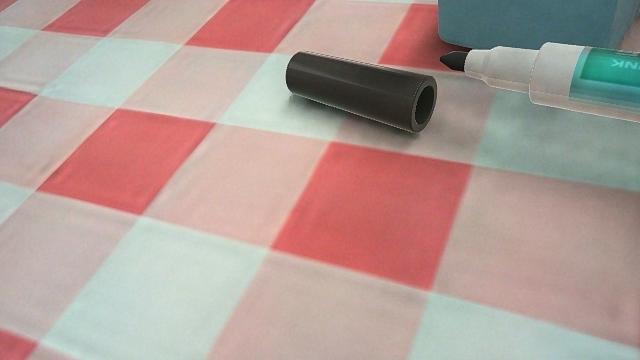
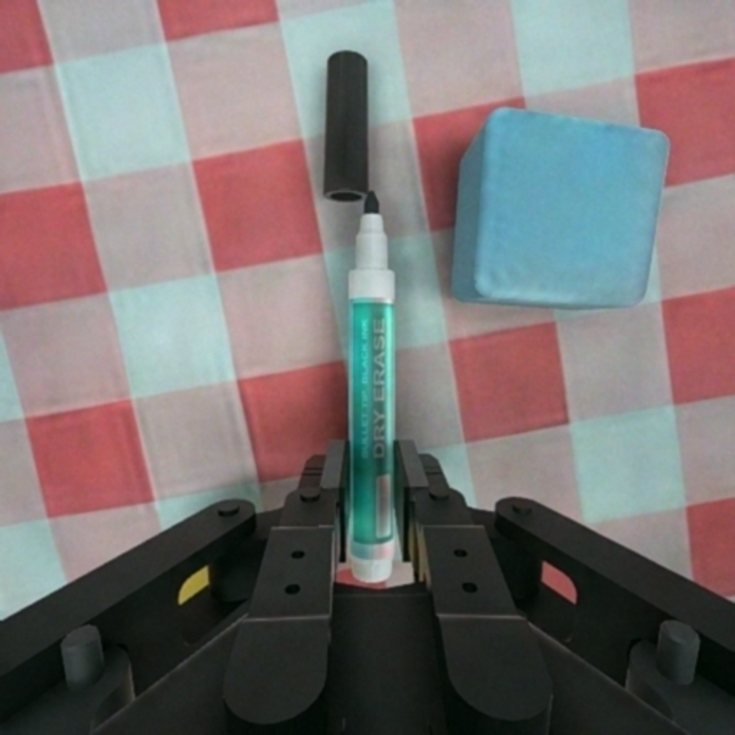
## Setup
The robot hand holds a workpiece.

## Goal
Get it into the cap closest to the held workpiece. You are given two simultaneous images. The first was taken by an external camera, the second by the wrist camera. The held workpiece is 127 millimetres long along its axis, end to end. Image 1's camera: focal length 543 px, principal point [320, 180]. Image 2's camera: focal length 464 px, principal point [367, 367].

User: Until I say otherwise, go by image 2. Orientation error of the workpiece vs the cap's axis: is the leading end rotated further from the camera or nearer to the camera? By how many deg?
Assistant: 4° further
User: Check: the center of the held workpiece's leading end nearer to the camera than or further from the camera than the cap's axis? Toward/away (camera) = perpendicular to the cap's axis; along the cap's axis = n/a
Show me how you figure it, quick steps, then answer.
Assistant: Image 2: leading end at [371, 190], cap at [346, 196]
Image 1: leading end at [440, 58], cap at [424, 105]
Let g be the gap along the axis, d the offset away from image 2's camera, and s the offset to the right in image 2
s ≈ 8.5 mm
In image 2 it looks -2.0 mm out along the axis: 0.97 g + 0.25 d - 0.01 s = -2.0
In image 1 it looks -13.1 mm across the axis (down is positive): 0.75 d - 0.66 s = -13.1
Solving: g = 0.6 mm, d = -10.0 mm
Answer: Nearer
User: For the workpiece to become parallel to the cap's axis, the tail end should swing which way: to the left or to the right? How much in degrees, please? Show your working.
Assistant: Leading end at [371, 190]
50 mm back along its center line: [371, 344]
If it were straight, that would be at [369, 343]
The difference has a component of 2.3 px to the right
At about 2.99 px/mm, that's 2.3 / 2.99 = 0.8 mm
Its tail end leans asin(0.8 / 50) = 1° that way, so its leading end points to the left
Answer: 1° left
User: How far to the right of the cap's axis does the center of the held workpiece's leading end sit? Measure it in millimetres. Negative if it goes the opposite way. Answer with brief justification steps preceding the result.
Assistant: Leading end at [371, 190], cap at [346, 196]
Gap along the axis ≈ 0.6 mm
Pushed straight in, it lands at [371, 189]
Its miss has a component of 25.4 px to the right
Scale that way ≈ 2.97 px/mm
Offset = 25.4 / 2.97 = 8.6 mm
Answer: 8.6
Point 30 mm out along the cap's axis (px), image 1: [533, 134]
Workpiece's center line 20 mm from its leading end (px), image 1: [513, 69]
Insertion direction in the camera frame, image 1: [-0.81, -0.31, 0.50]
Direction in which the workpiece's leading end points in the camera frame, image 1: [-0.80, -0.26, 0.54]
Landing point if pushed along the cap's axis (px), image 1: [438, 58]
